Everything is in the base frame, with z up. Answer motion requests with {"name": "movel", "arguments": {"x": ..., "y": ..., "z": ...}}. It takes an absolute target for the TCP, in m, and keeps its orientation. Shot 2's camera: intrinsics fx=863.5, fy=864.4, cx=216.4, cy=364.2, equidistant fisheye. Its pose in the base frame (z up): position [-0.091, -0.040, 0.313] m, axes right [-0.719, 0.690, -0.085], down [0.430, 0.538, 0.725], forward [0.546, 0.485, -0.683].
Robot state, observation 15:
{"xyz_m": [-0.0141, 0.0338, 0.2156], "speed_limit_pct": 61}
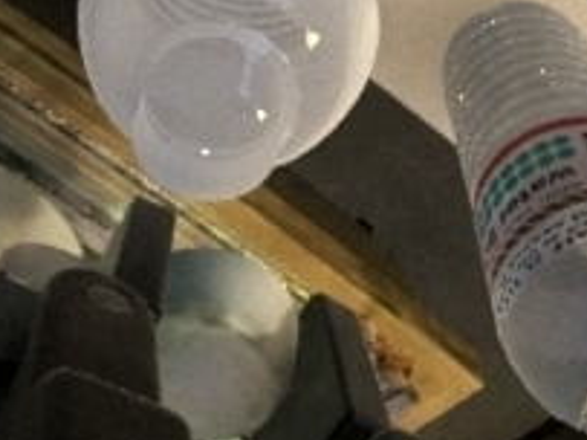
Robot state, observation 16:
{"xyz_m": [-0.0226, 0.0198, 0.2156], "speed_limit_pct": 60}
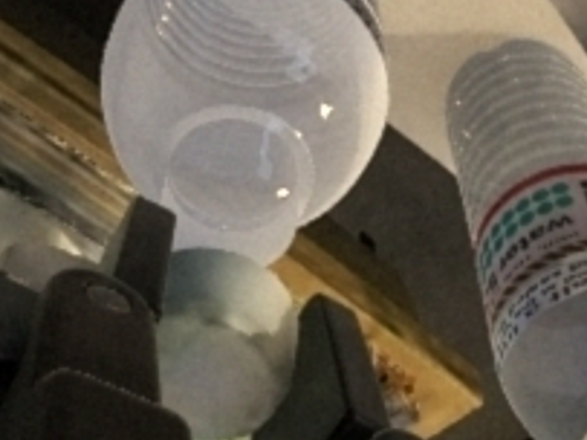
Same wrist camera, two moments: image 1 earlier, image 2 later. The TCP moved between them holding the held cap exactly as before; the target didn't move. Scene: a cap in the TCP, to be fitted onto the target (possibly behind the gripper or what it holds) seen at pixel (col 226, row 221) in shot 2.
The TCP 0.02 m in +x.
{"name": "movel", "arguments": {"x": -0.0026, "y": 0.0198, "z": 0.2156}}
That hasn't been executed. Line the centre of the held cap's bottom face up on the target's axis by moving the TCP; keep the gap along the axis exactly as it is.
{"name": "movel", "arguments": {"x": -0.0242, "y": 0.0192, "z": 0.2156}}
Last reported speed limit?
60%
